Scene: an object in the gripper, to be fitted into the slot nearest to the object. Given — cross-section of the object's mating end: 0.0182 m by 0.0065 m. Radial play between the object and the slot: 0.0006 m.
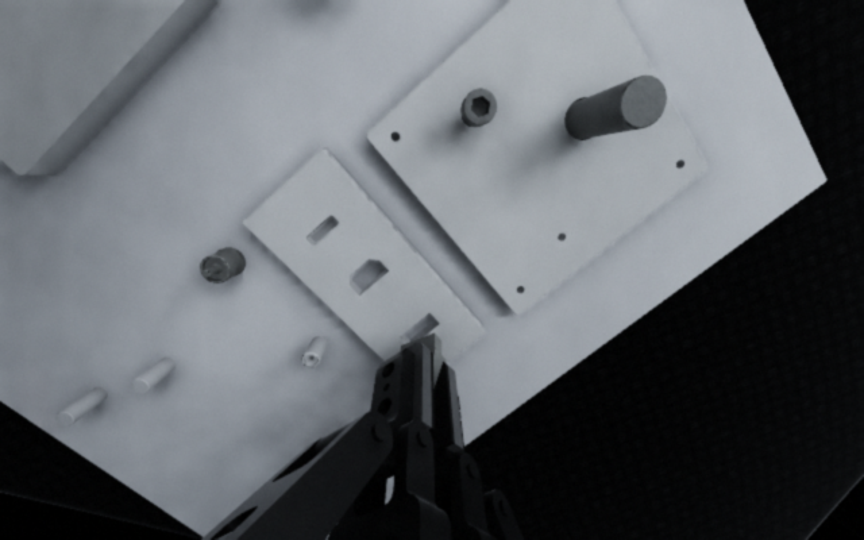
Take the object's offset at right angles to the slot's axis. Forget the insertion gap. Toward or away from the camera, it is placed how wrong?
Too far away from the camera
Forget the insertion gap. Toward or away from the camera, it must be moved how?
Toward the camera
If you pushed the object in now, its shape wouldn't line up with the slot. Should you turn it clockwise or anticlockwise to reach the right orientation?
Turn it anticlockwise.
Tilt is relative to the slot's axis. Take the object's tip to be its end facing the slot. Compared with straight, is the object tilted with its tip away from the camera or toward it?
It's tilted with its tip toward the camera.
